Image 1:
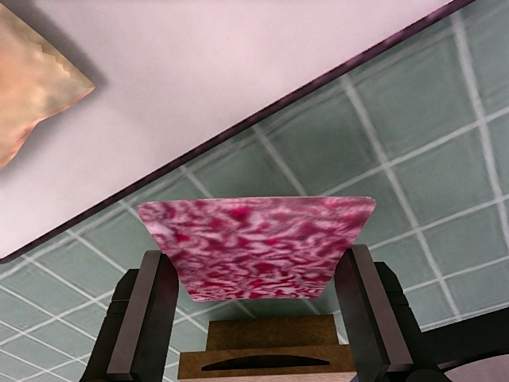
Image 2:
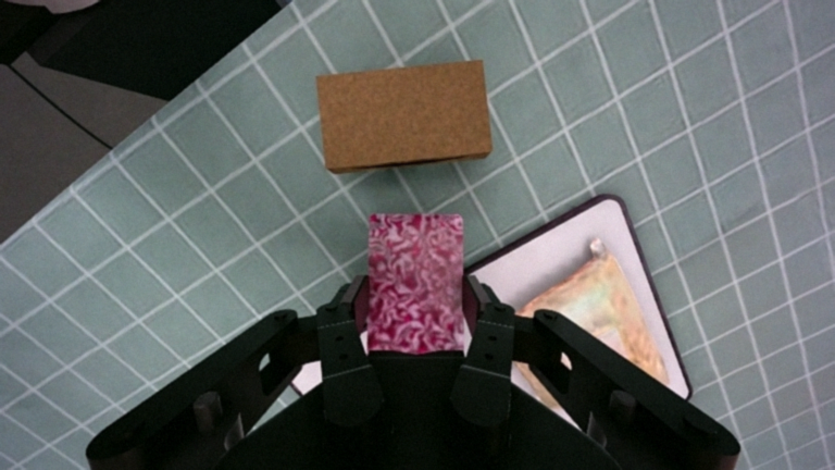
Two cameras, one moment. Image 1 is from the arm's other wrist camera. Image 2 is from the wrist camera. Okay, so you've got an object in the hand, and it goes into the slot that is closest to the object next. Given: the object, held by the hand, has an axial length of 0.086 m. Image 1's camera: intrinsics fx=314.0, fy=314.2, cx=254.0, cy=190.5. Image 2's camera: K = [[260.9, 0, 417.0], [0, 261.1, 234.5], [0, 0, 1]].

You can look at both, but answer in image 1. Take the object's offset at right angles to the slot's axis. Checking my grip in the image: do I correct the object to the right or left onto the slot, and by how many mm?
Right, 1 mm
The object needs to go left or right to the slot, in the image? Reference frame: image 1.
Right
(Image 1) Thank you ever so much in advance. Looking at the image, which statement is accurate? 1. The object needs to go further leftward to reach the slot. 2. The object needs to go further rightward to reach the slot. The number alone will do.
2
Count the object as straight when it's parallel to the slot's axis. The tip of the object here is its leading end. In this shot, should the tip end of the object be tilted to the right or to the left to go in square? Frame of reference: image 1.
It should be tilted to the right.
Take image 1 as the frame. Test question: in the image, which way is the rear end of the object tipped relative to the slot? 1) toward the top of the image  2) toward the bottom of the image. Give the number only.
2
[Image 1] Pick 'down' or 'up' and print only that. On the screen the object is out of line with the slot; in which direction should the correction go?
down
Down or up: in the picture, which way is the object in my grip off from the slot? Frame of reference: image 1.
up
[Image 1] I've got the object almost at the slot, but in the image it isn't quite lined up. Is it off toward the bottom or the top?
top
